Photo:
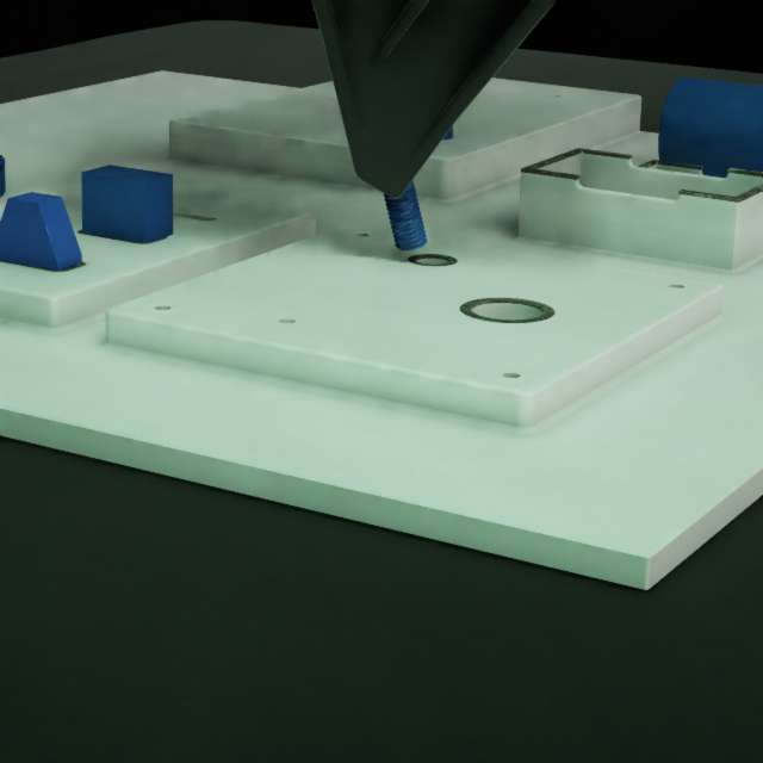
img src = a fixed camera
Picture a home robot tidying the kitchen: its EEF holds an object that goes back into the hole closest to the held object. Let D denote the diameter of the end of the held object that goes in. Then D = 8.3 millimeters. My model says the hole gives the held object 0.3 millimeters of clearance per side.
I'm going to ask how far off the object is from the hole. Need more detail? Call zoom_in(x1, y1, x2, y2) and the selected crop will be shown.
zoom_in(370, 170, 490, 290)
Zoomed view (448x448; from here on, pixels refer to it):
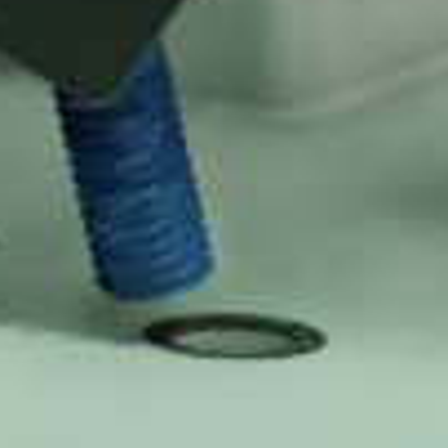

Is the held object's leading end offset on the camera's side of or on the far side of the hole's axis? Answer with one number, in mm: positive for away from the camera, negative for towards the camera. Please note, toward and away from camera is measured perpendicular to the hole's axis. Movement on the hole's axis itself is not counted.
-1.6

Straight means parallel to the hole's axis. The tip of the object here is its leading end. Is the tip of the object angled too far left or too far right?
Too far right

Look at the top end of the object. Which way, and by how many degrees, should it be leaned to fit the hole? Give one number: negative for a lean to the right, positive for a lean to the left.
-14.1°

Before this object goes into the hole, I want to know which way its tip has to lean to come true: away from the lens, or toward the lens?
Toward the lens

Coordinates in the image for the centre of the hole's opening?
(234, 336)

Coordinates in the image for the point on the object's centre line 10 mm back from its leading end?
(124, 145)

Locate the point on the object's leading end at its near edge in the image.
(158, 303)

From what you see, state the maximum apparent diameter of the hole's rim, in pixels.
128 px

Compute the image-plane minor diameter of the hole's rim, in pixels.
31 px

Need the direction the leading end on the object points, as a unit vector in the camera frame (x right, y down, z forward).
[0.22, 0.84, 0.49]

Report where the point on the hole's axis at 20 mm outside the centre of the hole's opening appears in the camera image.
(245, 47)

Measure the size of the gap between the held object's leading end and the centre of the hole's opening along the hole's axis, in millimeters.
4.4 mm

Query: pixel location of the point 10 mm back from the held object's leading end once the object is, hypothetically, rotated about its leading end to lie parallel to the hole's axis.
(161, 131)

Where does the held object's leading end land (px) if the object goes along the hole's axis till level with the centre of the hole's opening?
(154, 339)
